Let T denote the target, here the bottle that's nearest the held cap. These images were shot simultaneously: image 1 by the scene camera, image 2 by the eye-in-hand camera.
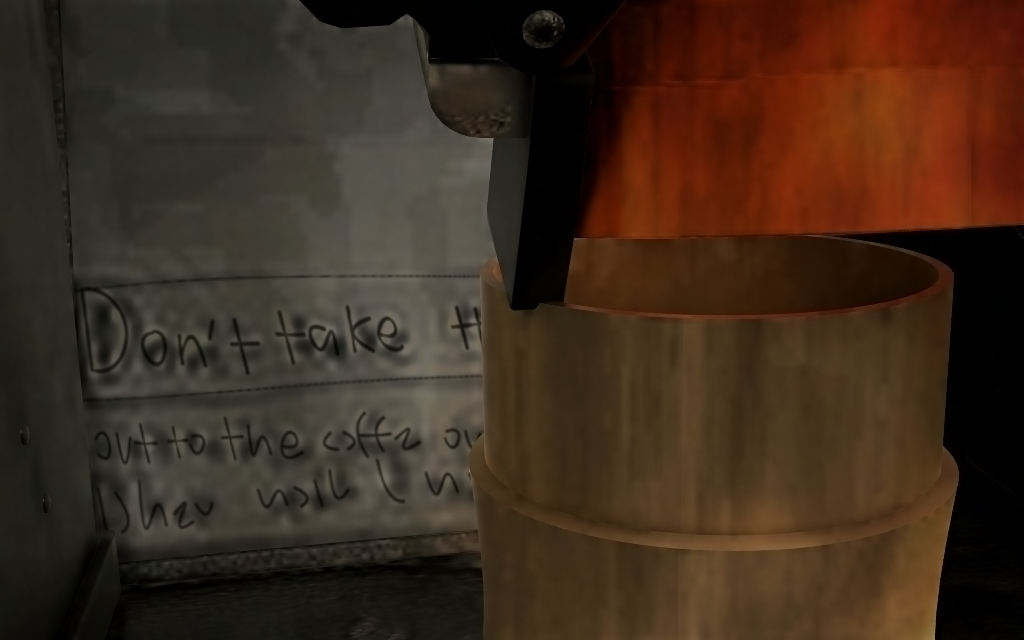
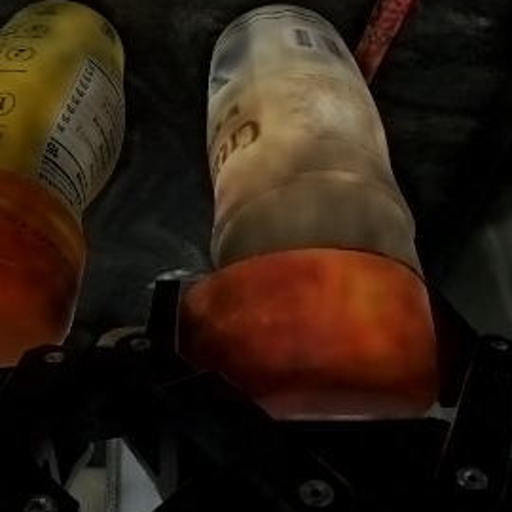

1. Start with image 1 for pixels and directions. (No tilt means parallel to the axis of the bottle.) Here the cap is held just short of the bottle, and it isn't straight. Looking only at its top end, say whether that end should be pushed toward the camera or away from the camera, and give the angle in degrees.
Toward the camera, 7°
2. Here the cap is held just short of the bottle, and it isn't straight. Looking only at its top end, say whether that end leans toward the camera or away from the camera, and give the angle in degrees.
Away from the camera, 7°
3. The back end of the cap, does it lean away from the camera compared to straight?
Yes
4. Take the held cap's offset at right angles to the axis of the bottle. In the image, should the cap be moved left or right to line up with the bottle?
Left
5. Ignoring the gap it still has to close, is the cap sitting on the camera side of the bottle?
Yes
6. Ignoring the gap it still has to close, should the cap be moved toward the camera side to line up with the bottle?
No
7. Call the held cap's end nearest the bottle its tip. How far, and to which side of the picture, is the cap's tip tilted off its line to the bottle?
3° to the right
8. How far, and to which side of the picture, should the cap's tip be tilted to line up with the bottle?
3° to the left
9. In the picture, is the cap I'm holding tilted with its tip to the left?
No
